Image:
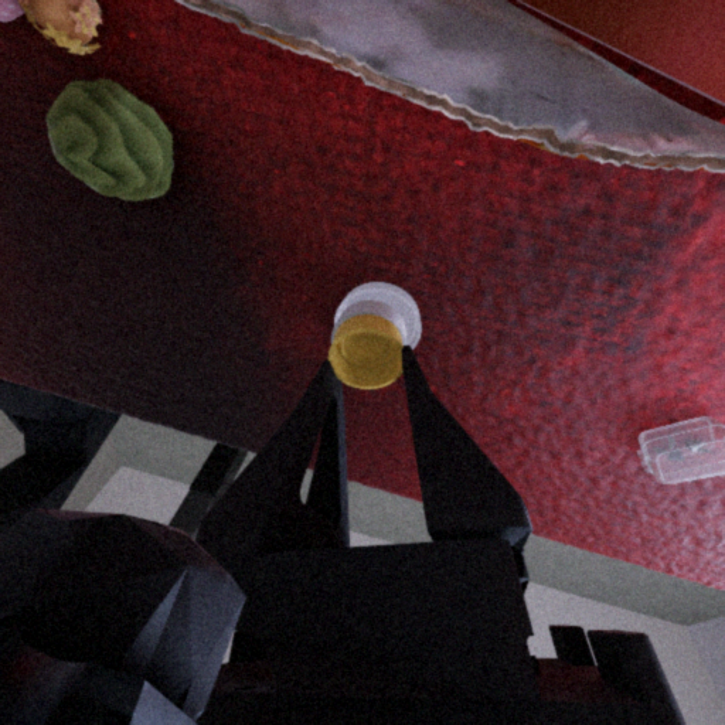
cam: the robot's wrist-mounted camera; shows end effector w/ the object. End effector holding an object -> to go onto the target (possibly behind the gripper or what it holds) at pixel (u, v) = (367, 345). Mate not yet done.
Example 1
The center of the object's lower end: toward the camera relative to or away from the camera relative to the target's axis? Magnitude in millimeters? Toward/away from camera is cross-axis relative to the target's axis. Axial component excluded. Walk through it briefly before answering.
Leading end at [368, 342], target at [367, 345]
Gap along the axis ≈ 4.8 mm
Pushed straight on, it lands at [369, 336]
Its miss has a component of 8.9 px toward the camera
Scale that way ≈ 1.8 px/mm
Offset = 8.9 / 1.8 = 4.9 mm
Final answer: toward, 4.9 mm
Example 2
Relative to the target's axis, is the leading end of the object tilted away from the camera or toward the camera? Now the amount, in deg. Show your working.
If it were straight, the object would be seen about 36° from end-on
It's seen about 36° from end-on
Its rear end leans 36 - 36 = 0°
Final answer: 0°
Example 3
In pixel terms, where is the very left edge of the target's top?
[330, 336]
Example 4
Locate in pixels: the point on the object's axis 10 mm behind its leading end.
[367, 356]
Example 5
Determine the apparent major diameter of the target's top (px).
76 px
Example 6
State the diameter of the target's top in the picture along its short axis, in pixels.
61 px
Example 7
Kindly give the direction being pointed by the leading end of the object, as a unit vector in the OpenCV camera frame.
[0.05, -0.64, 0.77]
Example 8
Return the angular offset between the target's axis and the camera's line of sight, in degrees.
36°
